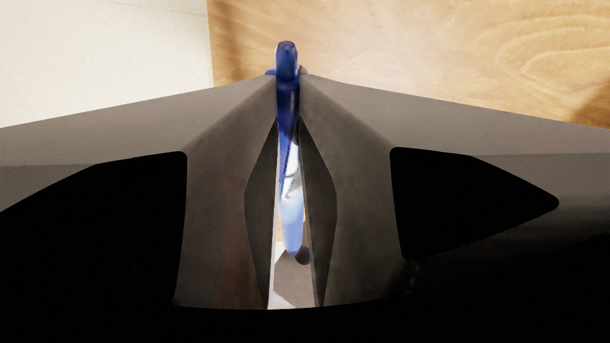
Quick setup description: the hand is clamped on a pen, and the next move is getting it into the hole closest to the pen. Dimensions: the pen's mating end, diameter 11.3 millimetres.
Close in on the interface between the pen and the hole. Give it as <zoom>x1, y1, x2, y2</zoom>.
<zoom>250, 200, 350, 300</zoom>
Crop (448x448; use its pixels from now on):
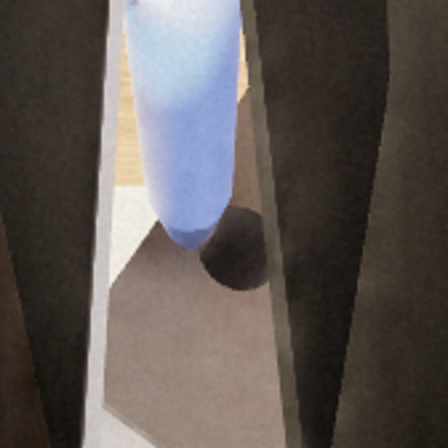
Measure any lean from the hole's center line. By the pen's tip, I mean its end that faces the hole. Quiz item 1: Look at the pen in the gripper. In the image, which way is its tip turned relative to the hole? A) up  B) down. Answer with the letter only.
A
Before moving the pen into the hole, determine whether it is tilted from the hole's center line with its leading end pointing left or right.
right
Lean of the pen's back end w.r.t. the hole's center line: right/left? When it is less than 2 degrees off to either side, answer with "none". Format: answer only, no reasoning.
left
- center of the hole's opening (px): (239, 247)
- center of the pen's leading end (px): (191, 241)
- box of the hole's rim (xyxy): [197, 206, 280, 291]
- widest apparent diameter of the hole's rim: 88 px
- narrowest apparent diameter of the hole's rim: 79 px
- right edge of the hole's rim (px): (281, 252)
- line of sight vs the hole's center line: 26 degrees
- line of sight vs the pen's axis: 19 degrees
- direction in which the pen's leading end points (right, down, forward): [-0.02, 0.58, 0.81]
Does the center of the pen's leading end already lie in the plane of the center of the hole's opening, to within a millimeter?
yes
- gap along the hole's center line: 0.5 mm
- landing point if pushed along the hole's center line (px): (190, 243)
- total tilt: 15 degrees
